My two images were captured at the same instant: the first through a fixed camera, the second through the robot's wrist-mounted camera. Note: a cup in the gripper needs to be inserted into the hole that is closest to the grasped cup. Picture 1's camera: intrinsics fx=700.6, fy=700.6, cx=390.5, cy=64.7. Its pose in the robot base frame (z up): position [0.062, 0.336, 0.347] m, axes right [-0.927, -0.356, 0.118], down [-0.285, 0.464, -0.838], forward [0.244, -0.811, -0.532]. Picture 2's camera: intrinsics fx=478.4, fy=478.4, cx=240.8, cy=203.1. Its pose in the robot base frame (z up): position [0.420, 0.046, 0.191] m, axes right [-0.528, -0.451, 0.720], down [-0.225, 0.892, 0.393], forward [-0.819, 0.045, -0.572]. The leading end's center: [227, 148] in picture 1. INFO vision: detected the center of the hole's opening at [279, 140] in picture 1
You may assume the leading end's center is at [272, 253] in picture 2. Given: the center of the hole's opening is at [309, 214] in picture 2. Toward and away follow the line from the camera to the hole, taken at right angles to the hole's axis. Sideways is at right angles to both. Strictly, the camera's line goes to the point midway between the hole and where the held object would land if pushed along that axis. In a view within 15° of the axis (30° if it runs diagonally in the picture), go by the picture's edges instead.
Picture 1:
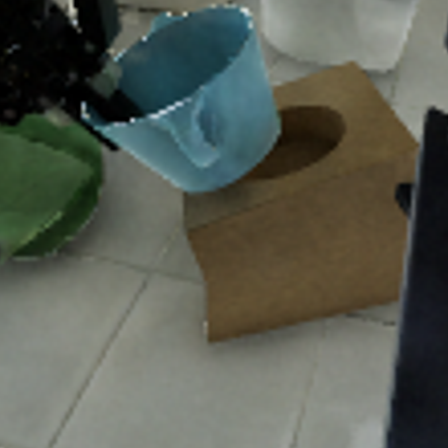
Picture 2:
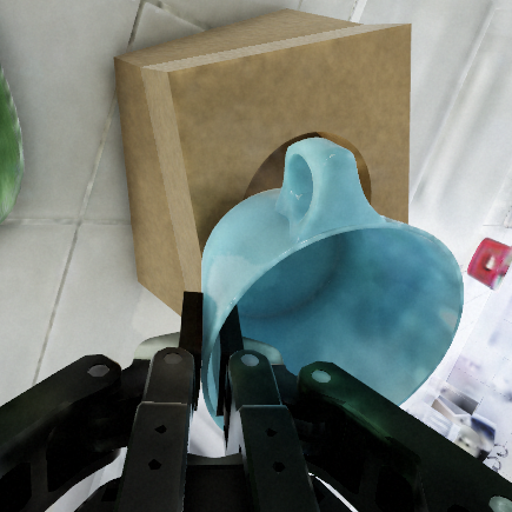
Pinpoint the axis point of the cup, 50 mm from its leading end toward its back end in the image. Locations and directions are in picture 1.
[181, 82]
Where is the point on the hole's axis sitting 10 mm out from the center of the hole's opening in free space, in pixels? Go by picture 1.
[274, 125]
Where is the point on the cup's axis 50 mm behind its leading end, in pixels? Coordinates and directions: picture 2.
[322, 325]
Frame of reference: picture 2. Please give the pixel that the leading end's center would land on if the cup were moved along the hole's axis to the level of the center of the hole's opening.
[261, 245]
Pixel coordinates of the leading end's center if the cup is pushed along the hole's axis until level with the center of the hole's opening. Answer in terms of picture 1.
[233, 162]
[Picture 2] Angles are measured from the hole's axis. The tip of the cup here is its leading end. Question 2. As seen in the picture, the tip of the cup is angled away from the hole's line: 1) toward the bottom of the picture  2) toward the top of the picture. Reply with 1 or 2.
2
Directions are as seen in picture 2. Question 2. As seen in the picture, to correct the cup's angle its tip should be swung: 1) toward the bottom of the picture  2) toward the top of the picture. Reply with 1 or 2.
1
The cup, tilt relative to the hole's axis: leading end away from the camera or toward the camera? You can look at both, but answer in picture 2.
Away
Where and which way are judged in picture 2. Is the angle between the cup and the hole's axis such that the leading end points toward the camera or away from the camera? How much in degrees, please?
Away, 5°
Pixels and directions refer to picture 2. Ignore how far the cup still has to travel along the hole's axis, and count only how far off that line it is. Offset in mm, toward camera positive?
16.1 mm
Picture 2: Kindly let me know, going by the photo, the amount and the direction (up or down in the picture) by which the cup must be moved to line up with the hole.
Up, 24.8 mm
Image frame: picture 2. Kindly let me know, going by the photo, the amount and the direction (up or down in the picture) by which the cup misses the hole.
Down, 24.8 mm
